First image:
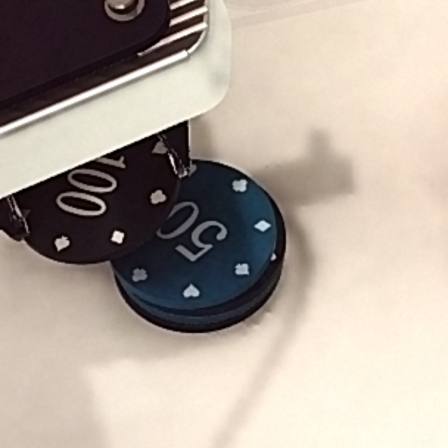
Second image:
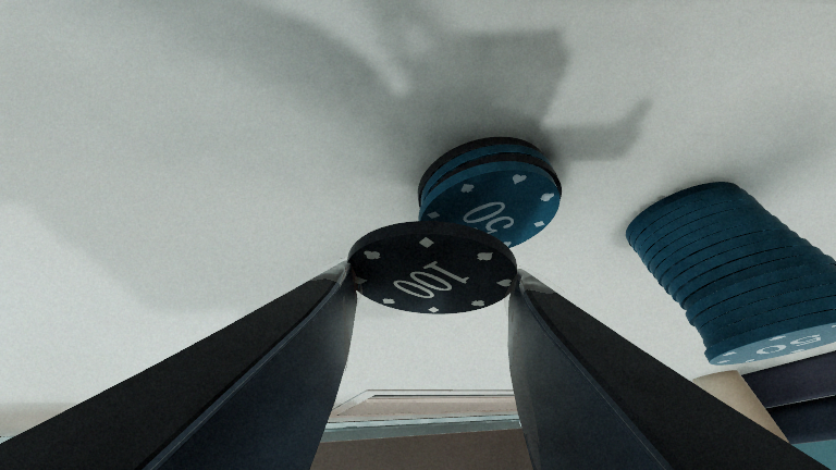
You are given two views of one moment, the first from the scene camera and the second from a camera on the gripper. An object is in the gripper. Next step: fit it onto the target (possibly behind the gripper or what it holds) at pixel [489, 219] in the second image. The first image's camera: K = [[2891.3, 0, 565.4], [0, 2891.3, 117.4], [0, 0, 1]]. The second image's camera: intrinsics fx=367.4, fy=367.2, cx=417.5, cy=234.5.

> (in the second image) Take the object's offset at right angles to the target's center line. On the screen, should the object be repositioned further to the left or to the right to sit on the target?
It should be repositioned further to the right.
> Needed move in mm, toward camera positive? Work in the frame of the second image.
-10 mm
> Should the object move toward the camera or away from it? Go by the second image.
away
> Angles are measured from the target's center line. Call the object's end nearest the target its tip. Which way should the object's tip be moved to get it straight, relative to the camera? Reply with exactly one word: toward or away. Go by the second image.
toward
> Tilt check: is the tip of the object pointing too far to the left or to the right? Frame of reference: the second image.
right
